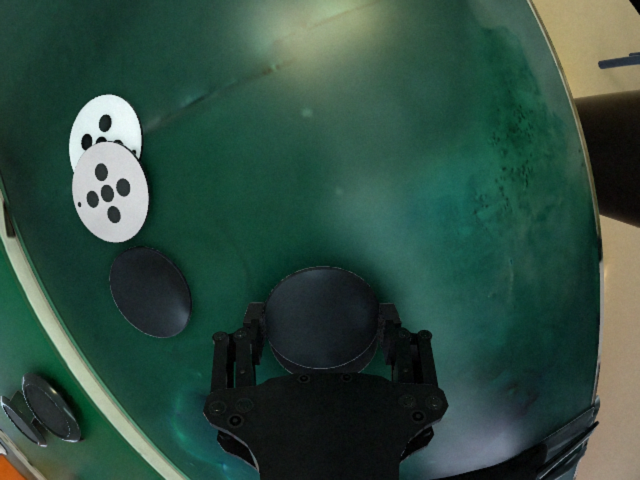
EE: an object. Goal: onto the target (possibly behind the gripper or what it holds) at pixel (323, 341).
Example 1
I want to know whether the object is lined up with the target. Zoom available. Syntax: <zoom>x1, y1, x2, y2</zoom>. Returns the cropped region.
<zoom>160, 170, 440, 450</zoom>
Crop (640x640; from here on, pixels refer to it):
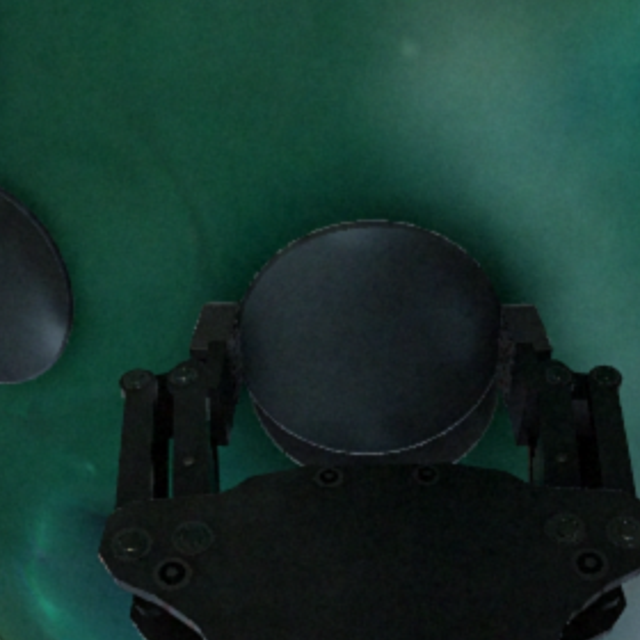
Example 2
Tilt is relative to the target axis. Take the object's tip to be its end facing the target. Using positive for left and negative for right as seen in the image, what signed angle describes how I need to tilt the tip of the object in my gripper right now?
-5°
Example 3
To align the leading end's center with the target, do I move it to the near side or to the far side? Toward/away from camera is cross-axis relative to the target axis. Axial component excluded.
far side
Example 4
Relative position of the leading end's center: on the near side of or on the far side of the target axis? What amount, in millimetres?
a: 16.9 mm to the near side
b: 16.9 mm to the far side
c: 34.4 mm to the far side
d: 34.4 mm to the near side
a
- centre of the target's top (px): (373, 393)
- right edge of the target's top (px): (500, 399)
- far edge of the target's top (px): (366, 487)
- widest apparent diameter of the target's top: 251 px
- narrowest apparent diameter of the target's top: 207 px
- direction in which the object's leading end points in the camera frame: [-0.04, -0.29, 0.96]
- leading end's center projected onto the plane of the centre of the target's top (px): (371, 334)
